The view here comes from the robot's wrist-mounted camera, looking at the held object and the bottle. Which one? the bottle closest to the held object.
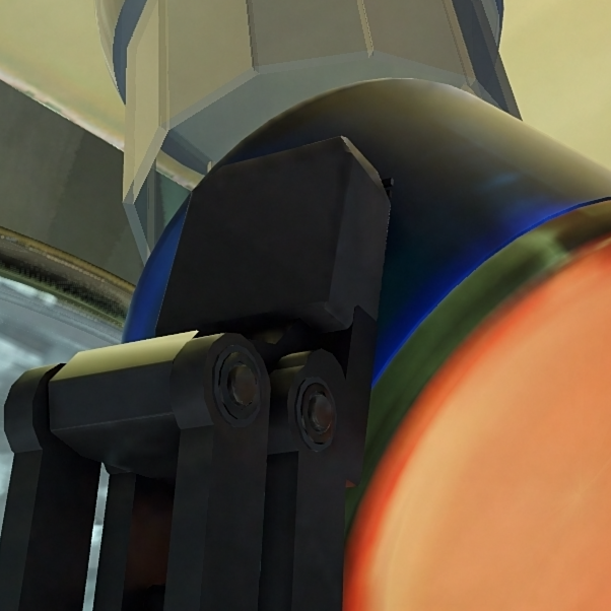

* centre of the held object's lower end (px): x=348, y=310
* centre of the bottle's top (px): x=335, y=206
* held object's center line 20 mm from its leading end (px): x=448, y=389
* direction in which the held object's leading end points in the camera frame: [-0.62, -0.33, 0.71]
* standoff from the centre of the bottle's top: 17.9 mm
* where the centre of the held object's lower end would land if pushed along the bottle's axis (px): x=332, y=207
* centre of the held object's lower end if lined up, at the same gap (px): x=351, y=310
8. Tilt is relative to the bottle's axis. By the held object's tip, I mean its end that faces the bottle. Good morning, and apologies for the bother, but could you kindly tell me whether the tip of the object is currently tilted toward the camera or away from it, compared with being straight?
Away
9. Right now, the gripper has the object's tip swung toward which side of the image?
Left
